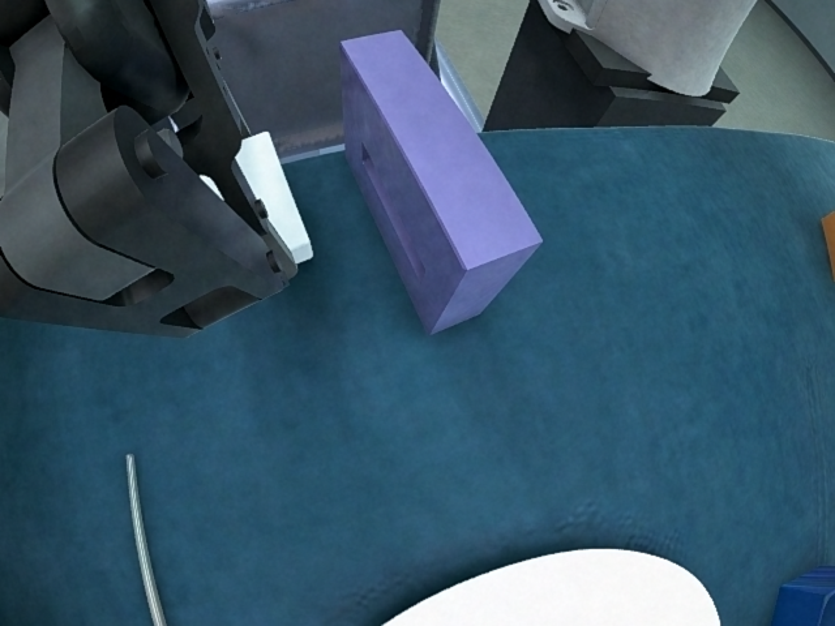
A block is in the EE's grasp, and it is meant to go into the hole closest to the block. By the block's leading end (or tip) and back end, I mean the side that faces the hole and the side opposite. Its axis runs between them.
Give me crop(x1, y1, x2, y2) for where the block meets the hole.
crop(180, 70, 490, 380)
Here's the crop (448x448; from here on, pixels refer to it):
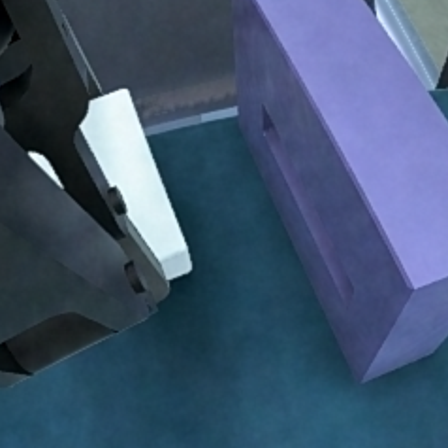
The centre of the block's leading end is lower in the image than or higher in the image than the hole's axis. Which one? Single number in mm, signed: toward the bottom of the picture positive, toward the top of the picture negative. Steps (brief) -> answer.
Leading end at (156, 172), hole at (303, 200)
Gap along the axis ≈ 31.2 mm
Pushed straight in, it lands at (268, 134)
Its miss has a component of 73.3 px toward the top of the picture
Scale that way ≈ 3.86 px/mm
Offset = 73.3 / 3.86 = 19.0 mm
Answer: -19.0
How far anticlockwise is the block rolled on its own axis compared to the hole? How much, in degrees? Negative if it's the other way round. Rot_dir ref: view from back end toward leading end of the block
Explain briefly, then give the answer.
Across its leading end, its midline runs from (130, 100) to (191, 260)
Matched to the hole, that would run from (130, 99) to (191, 261)
So it's rolled about 1° anticlockwise
Answer: 1
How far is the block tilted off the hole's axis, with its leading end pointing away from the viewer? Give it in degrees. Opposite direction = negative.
2
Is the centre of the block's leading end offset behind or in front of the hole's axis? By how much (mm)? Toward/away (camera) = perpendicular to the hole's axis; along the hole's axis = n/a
Behind, 14.3 mm
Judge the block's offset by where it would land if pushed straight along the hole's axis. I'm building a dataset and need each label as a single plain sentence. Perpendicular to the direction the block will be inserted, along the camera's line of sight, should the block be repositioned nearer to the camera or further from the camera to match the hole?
It should be repositioned nearer to the camera.
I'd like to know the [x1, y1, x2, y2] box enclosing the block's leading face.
[126, 85, 193, 271]
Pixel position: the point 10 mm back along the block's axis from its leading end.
(120, 185)
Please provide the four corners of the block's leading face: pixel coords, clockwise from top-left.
(126, 85), (188, 248), (193, 271), (133, 113)
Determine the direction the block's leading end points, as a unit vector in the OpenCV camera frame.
[0.90, -0.37, 0.24]
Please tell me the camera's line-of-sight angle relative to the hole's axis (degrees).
76°
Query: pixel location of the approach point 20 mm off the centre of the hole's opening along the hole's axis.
(226, 227)
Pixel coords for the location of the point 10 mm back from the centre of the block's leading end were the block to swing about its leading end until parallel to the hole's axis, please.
(120, 185)
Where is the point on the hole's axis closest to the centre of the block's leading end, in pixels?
(182, 243)
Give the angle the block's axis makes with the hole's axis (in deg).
2°
